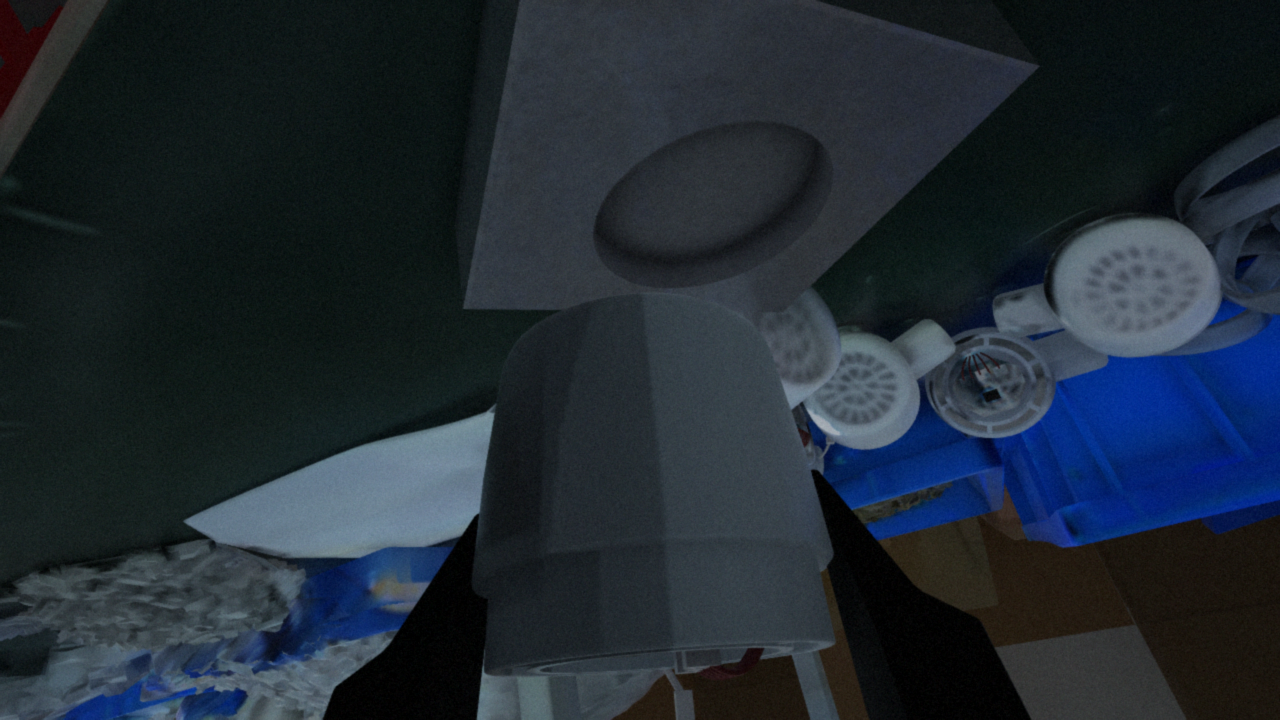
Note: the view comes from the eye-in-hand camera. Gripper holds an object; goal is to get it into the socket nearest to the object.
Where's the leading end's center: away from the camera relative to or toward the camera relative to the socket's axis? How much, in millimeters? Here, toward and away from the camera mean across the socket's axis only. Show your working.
Leading end at [636, 363], socket at [712, 219]
Gap along the axis ≈ 37.0 mm
Pushed straight in, it lands at [603, 223]
Its miss has a component of 28.4 px toward the camera
Scale that way ≈ 2.55 px/mm
Offset = 28.4 / 2.55 = 11.1 mm
Answer: 11.1 mm toward

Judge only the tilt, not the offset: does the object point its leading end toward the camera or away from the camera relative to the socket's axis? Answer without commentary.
Away

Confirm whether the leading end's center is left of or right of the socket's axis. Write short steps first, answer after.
Leading end at [636, 363], socket at [712, 219]
Gap along the axis ≈ 37.0 mm
Pushed straight in, it lands at [603, 223]
Its miss has a component of 105.7 px left
Scale that way ≈ 4.14 px/mm
Offset = 105.7 / 4.14 = 25.5 mm
Answer: Left

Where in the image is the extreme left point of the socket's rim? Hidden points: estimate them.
[597, 255]

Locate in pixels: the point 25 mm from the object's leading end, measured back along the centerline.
[645, 478]

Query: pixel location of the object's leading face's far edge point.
[659, 413]

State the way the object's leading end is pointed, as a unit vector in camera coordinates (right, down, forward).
[-0.07, -0.85, 0.51]
